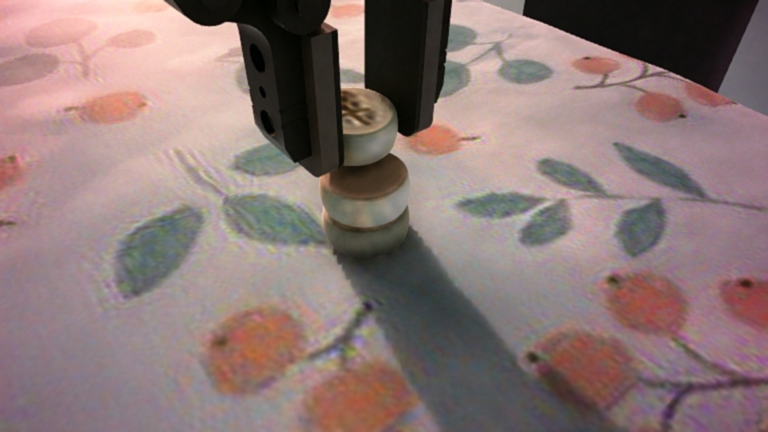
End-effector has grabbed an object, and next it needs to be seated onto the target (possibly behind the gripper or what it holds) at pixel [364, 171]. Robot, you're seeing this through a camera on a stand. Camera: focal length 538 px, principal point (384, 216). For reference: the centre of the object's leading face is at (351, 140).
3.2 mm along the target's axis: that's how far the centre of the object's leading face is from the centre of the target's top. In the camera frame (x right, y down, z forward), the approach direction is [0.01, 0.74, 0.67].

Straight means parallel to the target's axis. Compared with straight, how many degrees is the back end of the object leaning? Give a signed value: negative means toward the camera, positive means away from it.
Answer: -3.9°
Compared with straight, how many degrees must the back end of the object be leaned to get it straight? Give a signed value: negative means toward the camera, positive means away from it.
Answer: +3.9°
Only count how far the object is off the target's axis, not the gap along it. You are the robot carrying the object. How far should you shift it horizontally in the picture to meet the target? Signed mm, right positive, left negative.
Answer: +3.0 mm
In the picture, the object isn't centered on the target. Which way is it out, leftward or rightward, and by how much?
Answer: Leftward, 3.0 mm
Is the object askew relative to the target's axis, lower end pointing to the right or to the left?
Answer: Left
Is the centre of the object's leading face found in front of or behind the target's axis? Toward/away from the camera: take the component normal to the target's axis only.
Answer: Behind
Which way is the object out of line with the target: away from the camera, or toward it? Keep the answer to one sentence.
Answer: It is out of line away from the camera.
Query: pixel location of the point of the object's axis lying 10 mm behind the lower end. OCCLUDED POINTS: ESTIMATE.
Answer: (352, 110)
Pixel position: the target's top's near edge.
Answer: (366, 200)
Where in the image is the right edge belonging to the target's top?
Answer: (408, 169)
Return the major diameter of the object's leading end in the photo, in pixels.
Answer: 86 px
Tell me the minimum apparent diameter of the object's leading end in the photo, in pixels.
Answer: 53 px
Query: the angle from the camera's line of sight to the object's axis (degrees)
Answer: 52.4°
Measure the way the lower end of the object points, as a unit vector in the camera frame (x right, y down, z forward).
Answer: [-0.06, 0.70, 0.71]
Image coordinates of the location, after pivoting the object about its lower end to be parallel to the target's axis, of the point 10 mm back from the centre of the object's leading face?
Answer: (349, 108)
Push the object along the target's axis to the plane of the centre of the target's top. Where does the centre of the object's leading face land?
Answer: (352, 149)
